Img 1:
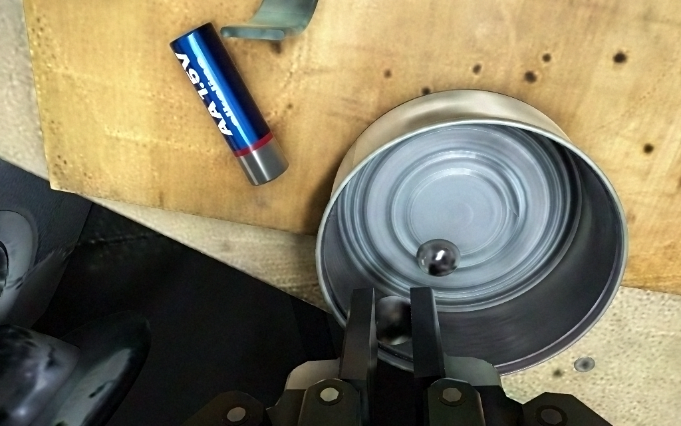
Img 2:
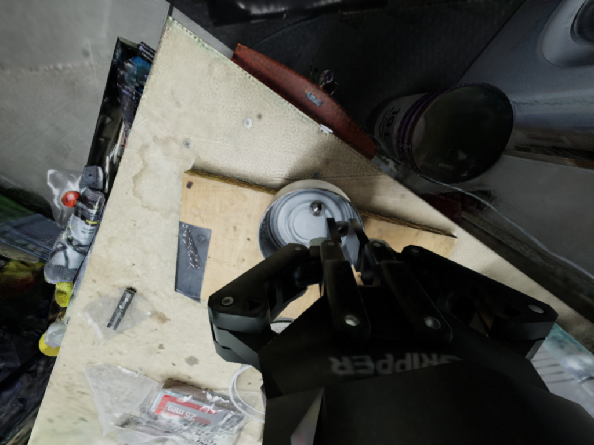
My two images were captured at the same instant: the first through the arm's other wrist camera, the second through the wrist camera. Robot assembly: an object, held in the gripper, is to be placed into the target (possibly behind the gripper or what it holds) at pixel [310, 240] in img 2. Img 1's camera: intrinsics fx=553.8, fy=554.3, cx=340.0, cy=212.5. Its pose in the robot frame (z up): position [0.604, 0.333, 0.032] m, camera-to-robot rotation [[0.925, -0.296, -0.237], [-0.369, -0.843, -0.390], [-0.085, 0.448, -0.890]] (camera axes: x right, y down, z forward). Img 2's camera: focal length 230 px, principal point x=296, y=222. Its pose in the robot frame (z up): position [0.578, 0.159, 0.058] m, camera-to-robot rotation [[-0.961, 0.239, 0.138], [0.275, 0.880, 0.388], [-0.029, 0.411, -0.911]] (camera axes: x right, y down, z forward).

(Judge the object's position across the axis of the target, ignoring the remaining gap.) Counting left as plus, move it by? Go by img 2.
24 mm
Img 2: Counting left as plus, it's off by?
-24 mm
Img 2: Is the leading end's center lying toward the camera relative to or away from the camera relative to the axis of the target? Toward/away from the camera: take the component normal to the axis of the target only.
Toward
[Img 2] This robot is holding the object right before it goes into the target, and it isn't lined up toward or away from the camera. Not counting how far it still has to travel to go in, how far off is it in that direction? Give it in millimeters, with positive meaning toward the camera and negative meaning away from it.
+9 mm
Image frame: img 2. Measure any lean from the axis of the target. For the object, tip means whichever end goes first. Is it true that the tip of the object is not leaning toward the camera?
No
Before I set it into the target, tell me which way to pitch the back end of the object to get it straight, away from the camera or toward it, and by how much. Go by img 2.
Toward the camera by 11°
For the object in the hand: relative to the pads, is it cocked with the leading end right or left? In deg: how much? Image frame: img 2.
Unclear from this view: somewhere between 24° left and 6° right. I'd look again from closer, or from another side.
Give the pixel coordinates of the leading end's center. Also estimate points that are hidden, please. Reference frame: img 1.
x=392, y=318
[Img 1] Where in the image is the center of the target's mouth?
x=466, y=265
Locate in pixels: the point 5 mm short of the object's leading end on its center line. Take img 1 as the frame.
x=392, y=326
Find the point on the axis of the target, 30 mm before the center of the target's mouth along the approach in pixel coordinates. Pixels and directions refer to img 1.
x=481, y=333
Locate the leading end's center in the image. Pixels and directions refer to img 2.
x=340, y=228
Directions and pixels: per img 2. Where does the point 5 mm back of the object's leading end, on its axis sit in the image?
x=341, y=232
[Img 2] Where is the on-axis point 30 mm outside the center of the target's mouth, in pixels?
x=312, y=261
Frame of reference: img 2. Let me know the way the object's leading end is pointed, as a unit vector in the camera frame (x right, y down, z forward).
[0.03, -0.58, 0.81]
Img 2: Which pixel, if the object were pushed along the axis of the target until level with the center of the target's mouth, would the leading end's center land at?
x=339, y=225
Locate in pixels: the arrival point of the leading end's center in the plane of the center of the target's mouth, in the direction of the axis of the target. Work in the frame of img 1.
x=392, y=307
